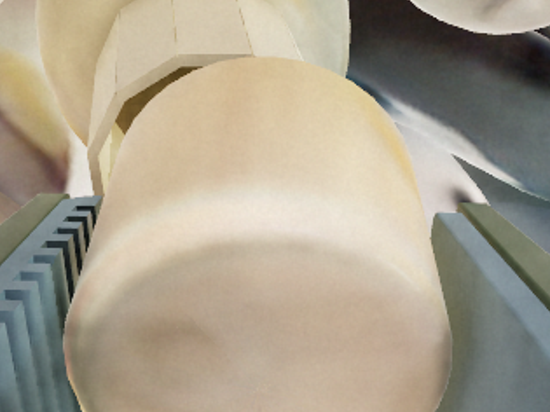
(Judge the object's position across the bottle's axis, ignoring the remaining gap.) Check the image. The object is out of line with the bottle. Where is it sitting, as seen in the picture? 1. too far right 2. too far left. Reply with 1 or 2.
1

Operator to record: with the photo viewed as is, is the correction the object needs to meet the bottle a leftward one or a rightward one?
Leftward

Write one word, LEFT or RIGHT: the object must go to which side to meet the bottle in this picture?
LEFT

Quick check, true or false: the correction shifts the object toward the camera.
True

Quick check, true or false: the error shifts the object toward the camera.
False

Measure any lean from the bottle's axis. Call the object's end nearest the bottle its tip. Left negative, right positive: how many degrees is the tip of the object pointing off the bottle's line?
7.2°

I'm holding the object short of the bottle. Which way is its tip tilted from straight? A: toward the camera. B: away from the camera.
B

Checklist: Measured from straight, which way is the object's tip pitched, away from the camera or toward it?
The tip is pitched 1.6° away from the camera.
